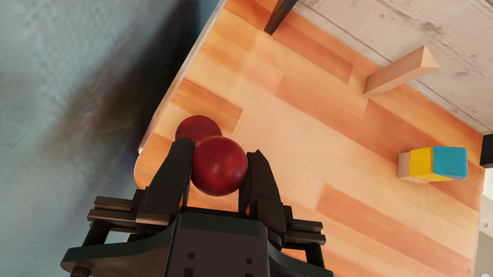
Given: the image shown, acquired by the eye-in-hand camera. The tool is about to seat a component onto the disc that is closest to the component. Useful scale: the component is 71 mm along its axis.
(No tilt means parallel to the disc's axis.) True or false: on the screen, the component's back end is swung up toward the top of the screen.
False

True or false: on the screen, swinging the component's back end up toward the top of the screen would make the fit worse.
False

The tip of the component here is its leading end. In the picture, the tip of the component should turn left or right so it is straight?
left

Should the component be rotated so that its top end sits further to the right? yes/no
yes

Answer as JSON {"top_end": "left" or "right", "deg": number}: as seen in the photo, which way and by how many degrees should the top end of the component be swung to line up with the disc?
{"top_end": "right", "deg": 10}

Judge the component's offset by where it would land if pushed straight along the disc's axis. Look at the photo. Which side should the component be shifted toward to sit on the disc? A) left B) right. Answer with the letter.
A

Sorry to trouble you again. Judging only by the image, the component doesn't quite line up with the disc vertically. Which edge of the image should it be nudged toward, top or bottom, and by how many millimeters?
Top, 24.7 mm

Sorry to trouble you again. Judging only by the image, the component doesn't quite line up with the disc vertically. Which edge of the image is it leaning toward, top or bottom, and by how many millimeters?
Bottom, 24.7 mm

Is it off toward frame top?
No
